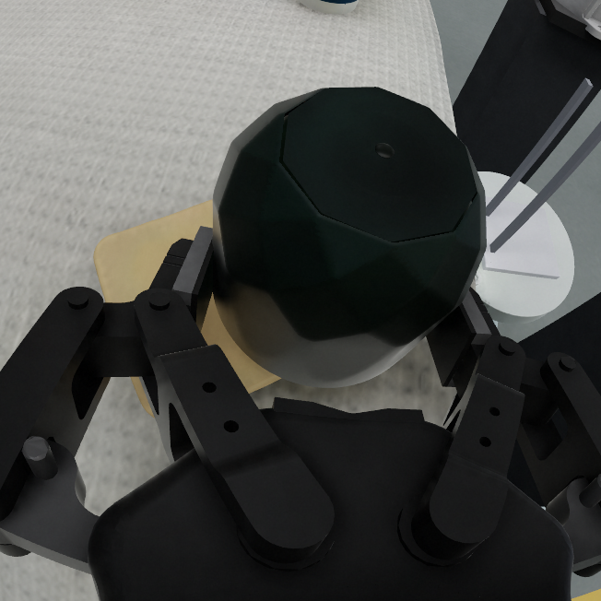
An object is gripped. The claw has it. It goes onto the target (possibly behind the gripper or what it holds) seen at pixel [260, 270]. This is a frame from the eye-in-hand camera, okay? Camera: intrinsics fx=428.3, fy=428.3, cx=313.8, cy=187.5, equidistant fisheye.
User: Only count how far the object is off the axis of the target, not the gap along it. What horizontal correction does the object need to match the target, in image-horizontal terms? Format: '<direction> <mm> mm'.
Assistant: left 22.4 mm
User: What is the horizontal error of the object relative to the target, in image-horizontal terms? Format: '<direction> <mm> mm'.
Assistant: right 22.4 mm
